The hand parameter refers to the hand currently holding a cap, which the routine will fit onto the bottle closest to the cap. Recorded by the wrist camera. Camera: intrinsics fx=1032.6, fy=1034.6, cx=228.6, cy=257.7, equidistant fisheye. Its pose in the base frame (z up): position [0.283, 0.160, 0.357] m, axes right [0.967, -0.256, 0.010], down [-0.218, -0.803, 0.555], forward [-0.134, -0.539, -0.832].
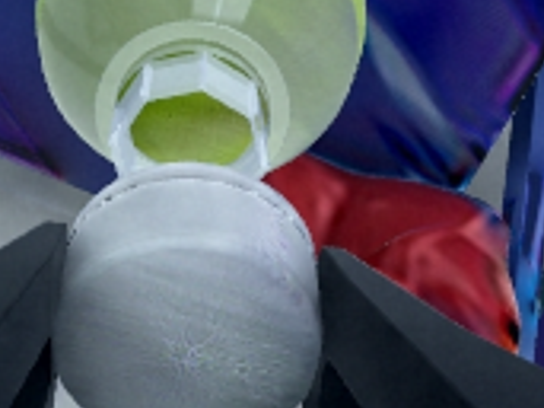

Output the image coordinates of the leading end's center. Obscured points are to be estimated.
(189, 272)
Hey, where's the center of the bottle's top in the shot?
(190, 155)
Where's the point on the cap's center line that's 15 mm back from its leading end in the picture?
(186, 351)
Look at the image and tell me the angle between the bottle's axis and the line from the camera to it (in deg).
28°
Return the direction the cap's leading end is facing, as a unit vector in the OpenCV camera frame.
[0.00, -0.56, 0.83]
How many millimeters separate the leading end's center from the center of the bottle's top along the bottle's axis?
34 mm
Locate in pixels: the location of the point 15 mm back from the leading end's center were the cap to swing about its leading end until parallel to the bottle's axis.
(186, 350)
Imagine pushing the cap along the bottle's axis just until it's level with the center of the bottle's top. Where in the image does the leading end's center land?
(194, 143)
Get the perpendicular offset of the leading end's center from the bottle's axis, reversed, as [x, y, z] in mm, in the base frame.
[-1.3, -1.8, 0.0]
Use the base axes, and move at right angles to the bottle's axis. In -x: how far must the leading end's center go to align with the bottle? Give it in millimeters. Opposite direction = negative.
1
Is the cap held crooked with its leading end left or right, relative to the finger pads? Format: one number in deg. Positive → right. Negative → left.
1
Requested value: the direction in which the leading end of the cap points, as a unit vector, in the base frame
[0.01, 0.01, -1.00]
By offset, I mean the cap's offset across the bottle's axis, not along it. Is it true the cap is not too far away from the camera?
Yes
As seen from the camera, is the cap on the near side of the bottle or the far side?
near
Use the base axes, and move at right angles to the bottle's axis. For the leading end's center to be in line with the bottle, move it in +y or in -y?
-y
